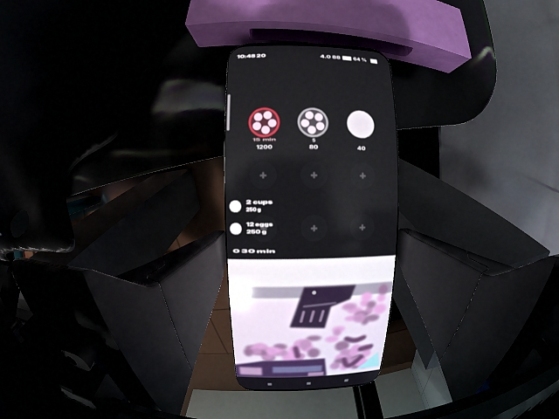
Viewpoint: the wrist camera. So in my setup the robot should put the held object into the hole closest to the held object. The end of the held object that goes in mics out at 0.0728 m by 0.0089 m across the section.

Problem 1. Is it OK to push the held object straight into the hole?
Not yet. Tilt the held object's back end 3.1° to the left, pivoting on its leading end. Move the held object 10.3 mm to the right and 3.0 mm nearer to the camera. Then slide it straight in.

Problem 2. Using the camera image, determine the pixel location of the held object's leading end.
x=310, y=45

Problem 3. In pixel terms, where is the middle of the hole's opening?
x=333, y=39

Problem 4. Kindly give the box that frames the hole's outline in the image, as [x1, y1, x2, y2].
[249, 28, 411, 56]

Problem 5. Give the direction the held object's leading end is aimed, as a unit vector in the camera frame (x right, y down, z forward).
[-0.01, -1.00, -0.07]

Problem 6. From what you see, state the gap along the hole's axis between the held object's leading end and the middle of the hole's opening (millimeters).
2.2 mm

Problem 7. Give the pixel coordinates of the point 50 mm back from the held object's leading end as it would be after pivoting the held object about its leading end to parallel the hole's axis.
x=307, y=152

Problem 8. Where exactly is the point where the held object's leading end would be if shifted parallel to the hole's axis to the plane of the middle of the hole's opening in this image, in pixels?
x=310, y=41
